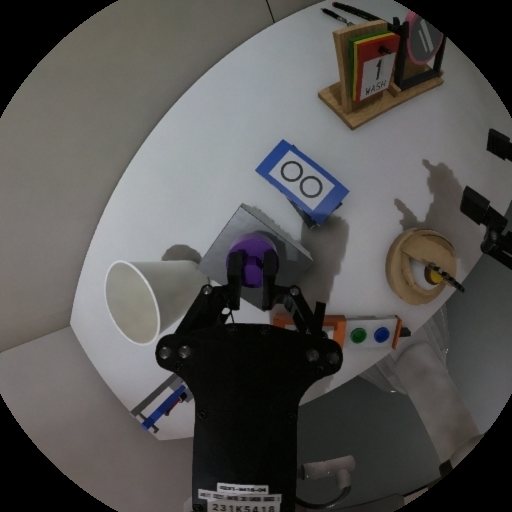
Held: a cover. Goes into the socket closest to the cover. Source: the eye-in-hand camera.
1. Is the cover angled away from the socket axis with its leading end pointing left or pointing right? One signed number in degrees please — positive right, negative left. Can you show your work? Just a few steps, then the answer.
Leading end at (253, 255)
30 mm back along its center line: (251, 272)
If it were straight, that would be at (251, 273)
The difference has a component of 0.2 px right
At about 1.53 px/mm, that's 0.2 / 1.53 = 0.1 mm
Its rear end leans asin(0.1 / 30) = 0° that way
Answer: 0
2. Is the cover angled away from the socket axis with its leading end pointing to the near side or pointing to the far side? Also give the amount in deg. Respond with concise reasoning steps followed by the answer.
If it were straight, the cover would be seen about 23° from end-on
It's seen about 22° from end-on
Its rear end leans 23 - 22 = 1° to the near side, so its leading end points to the far side
Answer: Far side, 1 deg
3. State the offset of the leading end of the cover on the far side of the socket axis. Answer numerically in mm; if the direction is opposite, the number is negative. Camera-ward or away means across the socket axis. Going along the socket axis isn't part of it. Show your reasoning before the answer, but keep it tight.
Leading end at (253, 255), socket at (252, 270)
Gap along the axis ≈ 26.0 mm
Pushed straight in, it lands at (253, 244)
Its miss has a component of 25.7 px to the near side
Scale that way ≈ 0.98 px/mm
Offset = 25.7 / 0.98 = 26.2 mm
Answer: -26.2
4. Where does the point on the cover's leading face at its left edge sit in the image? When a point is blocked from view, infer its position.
(229, 253)
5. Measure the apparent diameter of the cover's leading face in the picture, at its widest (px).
48 px
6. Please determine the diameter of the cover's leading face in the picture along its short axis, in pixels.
44 px
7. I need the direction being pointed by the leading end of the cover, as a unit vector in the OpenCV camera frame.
[0.01, -0.38, 0.93]
